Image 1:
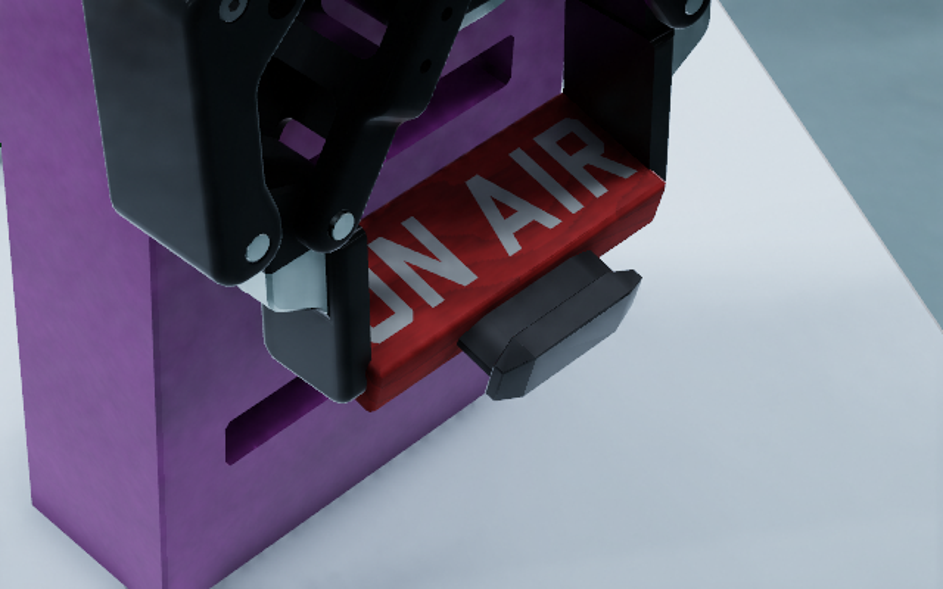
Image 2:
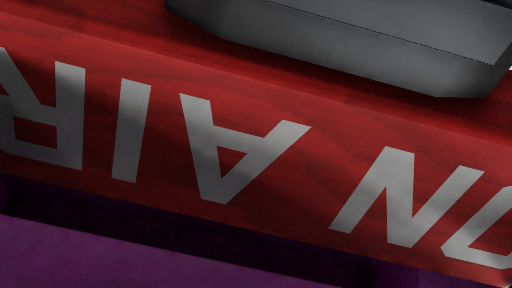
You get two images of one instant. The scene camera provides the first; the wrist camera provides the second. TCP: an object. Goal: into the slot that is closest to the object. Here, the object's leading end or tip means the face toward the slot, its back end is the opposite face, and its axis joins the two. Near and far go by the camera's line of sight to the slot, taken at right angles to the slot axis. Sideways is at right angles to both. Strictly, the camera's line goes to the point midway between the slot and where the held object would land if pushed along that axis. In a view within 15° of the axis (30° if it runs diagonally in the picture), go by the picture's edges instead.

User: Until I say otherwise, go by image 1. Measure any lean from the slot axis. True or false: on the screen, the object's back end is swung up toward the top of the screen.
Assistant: False
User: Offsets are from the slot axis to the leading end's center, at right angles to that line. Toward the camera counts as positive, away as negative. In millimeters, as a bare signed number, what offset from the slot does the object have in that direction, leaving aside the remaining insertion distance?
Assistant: 4.6
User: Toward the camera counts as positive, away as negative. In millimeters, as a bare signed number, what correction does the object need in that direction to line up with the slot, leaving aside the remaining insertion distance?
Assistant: -4.6
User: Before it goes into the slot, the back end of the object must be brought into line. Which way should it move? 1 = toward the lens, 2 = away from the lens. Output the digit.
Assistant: 1
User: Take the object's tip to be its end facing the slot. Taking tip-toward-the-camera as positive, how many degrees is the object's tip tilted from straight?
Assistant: 8 degrees
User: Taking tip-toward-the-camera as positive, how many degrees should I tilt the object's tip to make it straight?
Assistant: -8 degrees
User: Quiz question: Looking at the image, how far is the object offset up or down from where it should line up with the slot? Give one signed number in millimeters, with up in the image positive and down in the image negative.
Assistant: -2.9 mm
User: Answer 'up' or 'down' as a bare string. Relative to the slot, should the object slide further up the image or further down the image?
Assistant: up
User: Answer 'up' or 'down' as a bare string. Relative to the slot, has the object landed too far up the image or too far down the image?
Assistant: down
